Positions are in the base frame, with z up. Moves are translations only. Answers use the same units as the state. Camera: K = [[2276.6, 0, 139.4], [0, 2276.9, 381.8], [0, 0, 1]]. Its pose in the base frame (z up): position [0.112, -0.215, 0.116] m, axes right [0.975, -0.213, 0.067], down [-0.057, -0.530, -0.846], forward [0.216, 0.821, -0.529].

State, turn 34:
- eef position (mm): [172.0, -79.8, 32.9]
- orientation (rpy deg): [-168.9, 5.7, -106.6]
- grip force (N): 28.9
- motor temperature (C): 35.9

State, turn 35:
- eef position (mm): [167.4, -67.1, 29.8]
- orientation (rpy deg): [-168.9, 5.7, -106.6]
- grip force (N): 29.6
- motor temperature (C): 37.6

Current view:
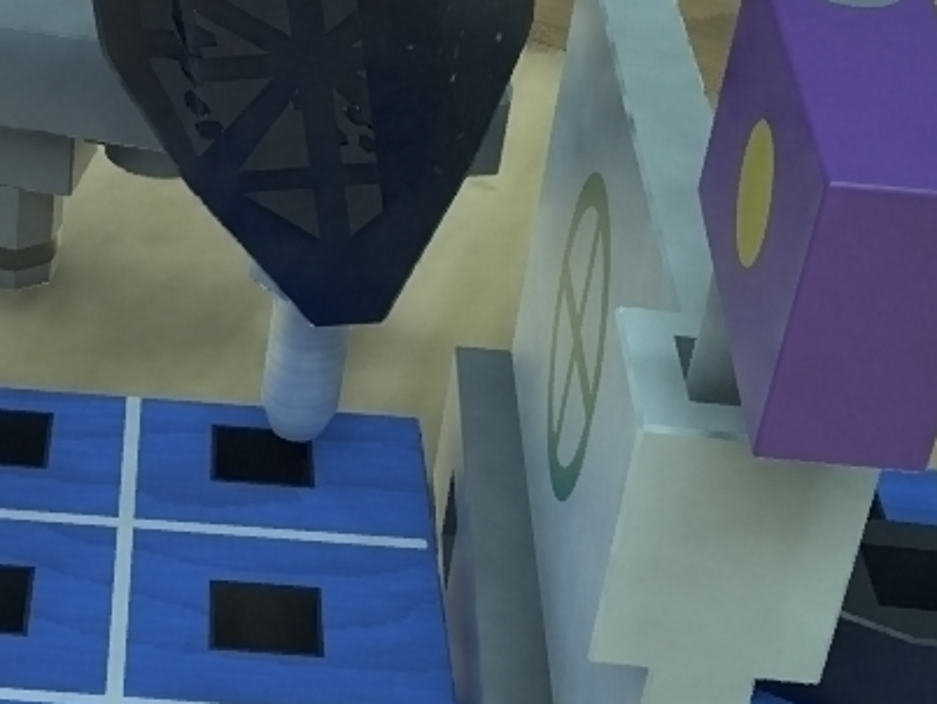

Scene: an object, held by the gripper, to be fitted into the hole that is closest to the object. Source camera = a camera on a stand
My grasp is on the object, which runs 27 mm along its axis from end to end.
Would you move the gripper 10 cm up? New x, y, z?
[167.4, -67.1, 129.8]
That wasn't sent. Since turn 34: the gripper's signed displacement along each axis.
[-4.6, 12.7, -3.1]
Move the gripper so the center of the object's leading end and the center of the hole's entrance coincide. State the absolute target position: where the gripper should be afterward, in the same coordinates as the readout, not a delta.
[165.0, -66.3, 26.8]
